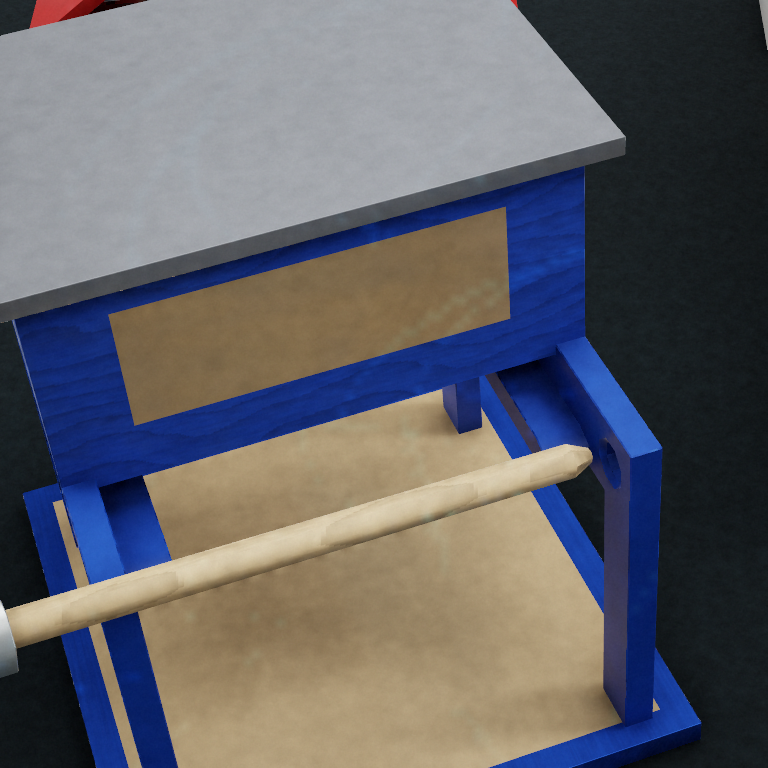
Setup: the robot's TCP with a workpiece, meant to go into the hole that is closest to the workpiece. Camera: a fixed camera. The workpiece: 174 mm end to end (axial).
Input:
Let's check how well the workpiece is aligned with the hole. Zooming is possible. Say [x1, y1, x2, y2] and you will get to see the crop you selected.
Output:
[440, 350, 620, 530]
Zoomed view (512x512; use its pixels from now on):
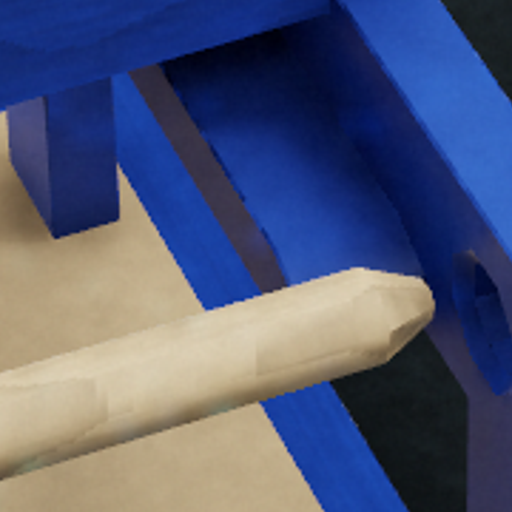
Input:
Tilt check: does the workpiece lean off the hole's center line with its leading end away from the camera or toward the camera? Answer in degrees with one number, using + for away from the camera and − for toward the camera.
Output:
12
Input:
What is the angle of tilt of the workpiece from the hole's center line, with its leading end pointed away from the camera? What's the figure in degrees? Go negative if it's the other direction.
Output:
12
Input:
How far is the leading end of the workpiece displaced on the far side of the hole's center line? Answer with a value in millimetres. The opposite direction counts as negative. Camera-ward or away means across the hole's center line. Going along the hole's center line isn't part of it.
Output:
3.5
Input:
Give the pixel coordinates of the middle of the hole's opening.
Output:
x=485, y=321
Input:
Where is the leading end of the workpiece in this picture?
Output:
x=425, y=298
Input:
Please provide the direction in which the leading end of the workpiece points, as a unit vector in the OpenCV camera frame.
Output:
[0.89, -0.24, 0.38]
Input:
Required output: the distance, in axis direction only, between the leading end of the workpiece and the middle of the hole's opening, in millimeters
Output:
3.2 mm
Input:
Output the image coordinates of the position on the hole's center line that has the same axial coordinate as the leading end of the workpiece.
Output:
x=449, y=333
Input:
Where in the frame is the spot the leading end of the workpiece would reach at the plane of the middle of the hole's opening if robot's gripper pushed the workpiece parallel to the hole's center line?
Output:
x=460, y=287
